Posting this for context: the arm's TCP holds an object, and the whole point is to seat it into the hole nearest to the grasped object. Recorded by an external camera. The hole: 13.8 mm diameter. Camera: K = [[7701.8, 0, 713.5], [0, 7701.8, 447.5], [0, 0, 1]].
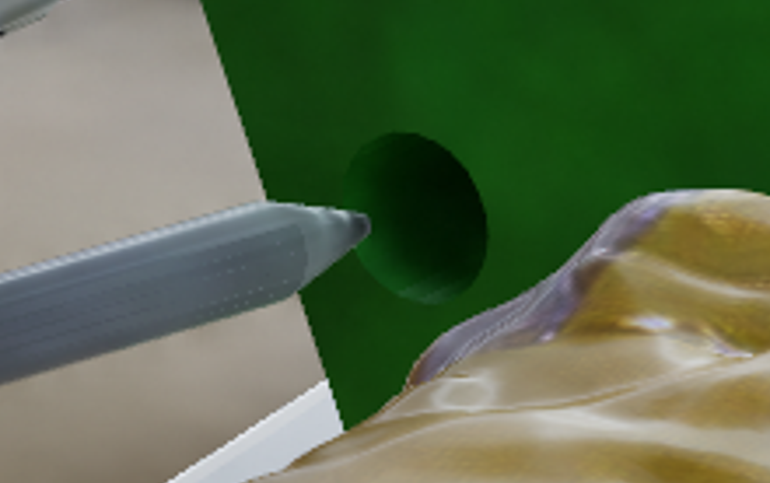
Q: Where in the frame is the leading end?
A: [360, 225]
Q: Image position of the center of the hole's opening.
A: [414, 217]
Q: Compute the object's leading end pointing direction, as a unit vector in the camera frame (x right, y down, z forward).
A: [0.55, -0.20, 0.81]
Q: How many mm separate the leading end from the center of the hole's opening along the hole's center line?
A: 7.3 mm
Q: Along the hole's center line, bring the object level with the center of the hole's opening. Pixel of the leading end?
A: [417, 198]
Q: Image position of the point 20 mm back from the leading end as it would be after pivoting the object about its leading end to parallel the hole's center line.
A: [197, 301]
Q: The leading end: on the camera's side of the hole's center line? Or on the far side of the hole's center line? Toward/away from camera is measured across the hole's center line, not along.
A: camera's side
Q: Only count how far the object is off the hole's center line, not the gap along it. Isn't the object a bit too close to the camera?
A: Yes
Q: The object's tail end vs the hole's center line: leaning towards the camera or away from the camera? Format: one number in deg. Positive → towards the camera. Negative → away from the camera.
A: 4
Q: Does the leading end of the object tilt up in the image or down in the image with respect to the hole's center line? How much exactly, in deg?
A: 5 degrees down
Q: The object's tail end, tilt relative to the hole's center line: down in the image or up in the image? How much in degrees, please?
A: 5 degrees up
